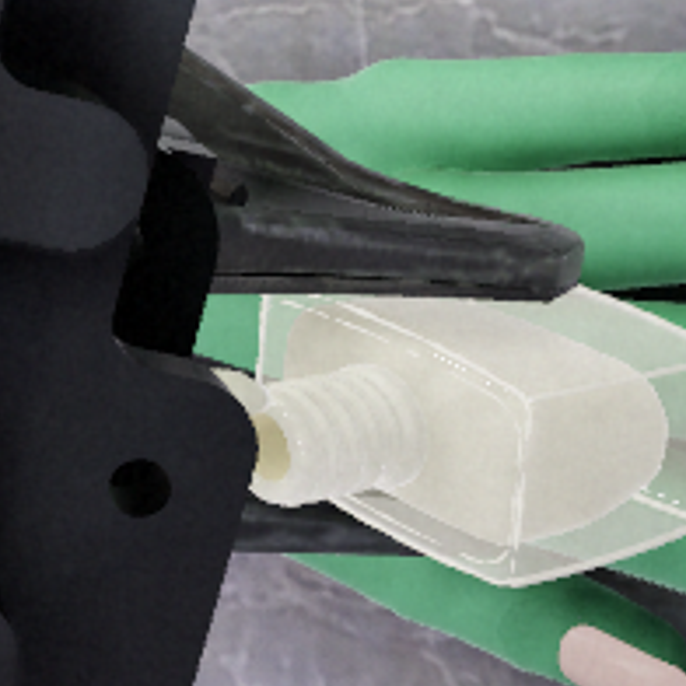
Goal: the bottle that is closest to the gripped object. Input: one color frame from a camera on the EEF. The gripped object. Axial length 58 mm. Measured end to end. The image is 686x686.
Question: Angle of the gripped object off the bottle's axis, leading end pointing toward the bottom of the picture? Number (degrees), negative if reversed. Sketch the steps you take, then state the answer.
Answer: Leading end at (263, 397)
10 mm back along its center line: (172, 385)
If it were straight, that would be at (178, 410)
The difference has a component of 25.9 px toward the top of the picture
At about 11.21 px/mm, that's 25.9 / 11.21 = 2.3 mm
Its rear end leans asin(2.3 / 10) = 13° that way, so its leading end points toward the bottom of the picture
So: 13
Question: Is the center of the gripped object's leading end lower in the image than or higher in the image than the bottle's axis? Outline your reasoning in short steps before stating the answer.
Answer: Leading end at (263, 397), bottle at (263, 447)
Gap along the axis ≈ 3.4 mm
Pushed straight in, it lands at (291, 393)
Its miss has a component of 48.7 px toward the top of the picture
Scale that way ≈ 10.85 px/mm
Offset = 48.7 / 10.85 = 4.5 mm
So: higher
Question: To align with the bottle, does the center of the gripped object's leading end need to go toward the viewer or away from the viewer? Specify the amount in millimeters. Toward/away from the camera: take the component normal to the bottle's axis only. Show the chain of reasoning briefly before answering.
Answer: Leading end at (263, 397), bottle at (263, 447)
Gap along the axis ≈ 3.4 mm
Pushed straight in, it lands at (291, 393)
Its miss has a component of 39.7 px toward the viewer
Scale that way ≈ 7.15 px/mm
Offset = 39.7 / 7.15 = 5.6 mm
So: away, 5.6 mm
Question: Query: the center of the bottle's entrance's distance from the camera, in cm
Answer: 20.3 cm
